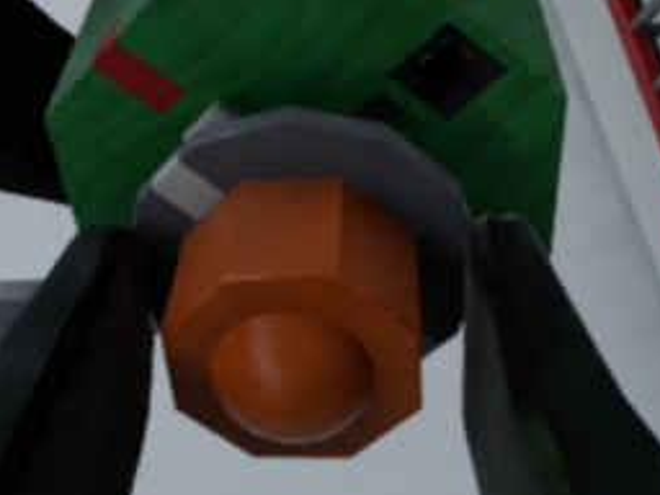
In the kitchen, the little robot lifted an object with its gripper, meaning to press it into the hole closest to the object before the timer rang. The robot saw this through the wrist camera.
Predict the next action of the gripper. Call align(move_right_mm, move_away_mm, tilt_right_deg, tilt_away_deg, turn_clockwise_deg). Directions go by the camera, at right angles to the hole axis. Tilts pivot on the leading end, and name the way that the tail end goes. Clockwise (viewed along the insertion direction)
align(-0.2, 3.3, 2, 5, 0)
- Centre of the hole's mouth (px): (307, 190)
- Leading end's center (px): (309, 189)
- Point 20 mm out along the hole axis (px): (302, 302)
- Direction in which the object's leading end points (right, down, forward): [0.08, -0.53, 0.84]
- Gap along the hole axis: 4 mm
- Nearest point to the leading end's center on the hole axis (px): (307, 207)
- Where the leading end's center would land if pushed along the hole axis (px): (309, 171)
